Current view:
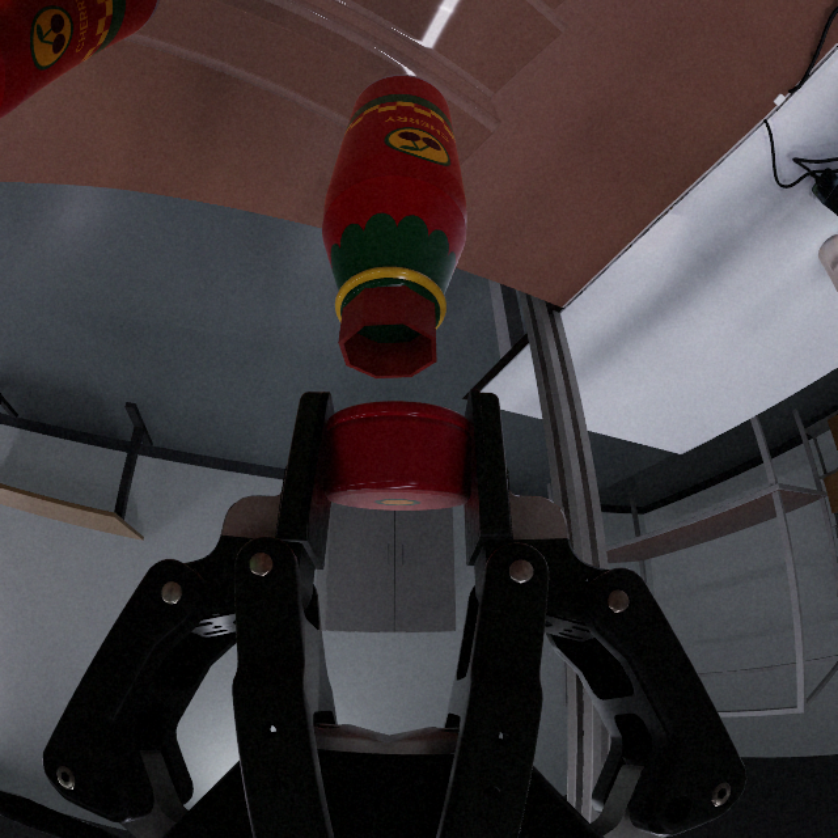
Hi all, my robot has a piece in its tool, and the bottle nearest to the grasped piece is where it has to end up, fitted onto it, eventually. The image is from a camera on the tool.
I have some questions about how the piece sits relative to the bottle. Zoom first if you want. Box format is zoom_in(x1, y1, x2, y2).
zoom_in(170, 210, 580, 620)
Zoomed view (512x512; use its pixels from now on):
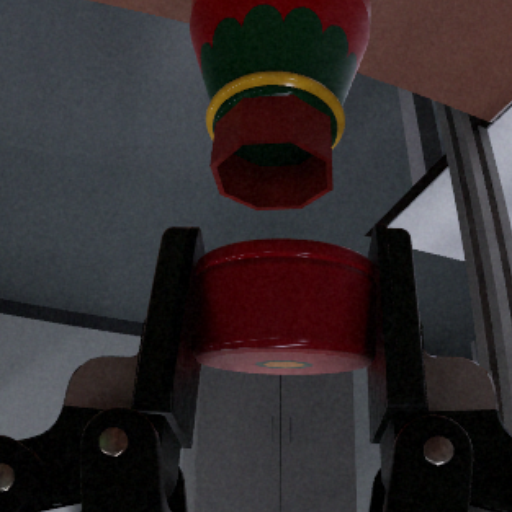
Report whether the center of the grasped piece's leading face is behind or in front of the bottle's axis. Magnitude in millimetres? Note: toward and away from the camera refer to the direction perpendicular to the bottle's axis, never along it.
In front, 8.4 mm
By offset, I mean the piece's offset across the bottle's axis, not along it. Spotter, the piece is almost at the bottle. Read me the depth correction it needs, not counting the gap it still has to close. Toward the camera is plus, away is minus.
-8.4 mm
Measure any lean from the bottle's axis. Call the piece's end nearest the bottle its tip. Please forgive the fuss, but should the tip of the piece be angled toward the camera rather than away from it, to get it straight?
No
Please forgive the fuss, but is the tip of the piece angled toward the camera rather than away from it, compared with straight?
Yes
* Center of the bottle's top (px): [273, 177]
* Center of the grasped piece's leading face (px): [285, 270]
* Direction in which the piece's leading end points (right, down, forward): [0.00, -0.94, 0.33]
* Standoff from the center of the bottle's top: 28.7 mm
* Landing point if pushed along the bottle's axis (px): [287, 156]
